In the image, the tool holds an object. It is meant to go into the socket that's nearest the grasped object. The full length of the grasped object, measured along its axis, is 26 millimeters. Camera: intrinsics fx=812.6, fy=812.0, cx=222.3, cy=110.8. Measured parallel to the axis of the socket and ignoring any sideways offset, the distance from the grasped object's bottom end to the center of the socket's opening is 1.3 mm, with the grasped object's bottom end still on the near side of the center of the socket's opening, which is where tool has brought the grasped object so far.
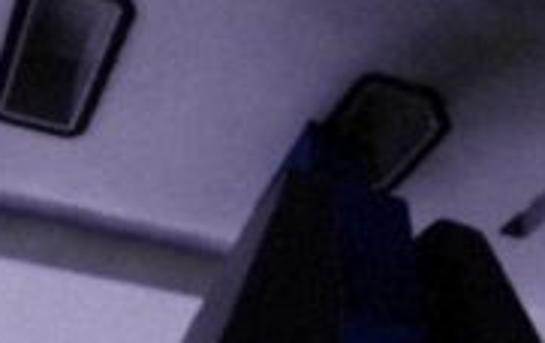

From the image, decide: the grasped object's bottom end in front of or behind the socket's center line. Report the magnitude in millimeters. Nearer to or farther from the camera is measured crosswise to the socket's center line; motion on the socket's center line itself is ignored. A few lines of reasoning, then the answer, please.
Leading end at (309, 177), socket at (370, 147)
Gap along the axis ≈ 1.3 mm
Pushed straight in, it lands at (309, 168)
Its miss has a component of 14.2 px away from the viewer
Scale that way ≈ 5.2 px/mm
Offset = 14.2 / 5.2 = 2.7 mm
=> 2.7 mm behind
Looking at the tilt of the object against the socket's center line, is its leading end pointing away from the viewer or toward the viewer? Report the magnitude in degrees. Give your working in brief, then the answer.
Leading end at (309, 177)
10 mm back along its center line: (311, 242)
If it were straight, that would be at (316, 248)
The difference has a component of 6.4 px toward the viewer
At about 4.9 px/mm, that's 6.4 / 4.9 = 1.3 mm
Its back end leans asin(1.3 / 10) = 7° that way, so its leading end points away from the viewer
=> 7 degrees away
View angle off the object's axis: 46 degrees
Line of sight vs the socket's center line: 51 degrees
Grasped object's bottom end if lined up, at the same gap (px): (371, 156)
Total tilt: 8 degrees
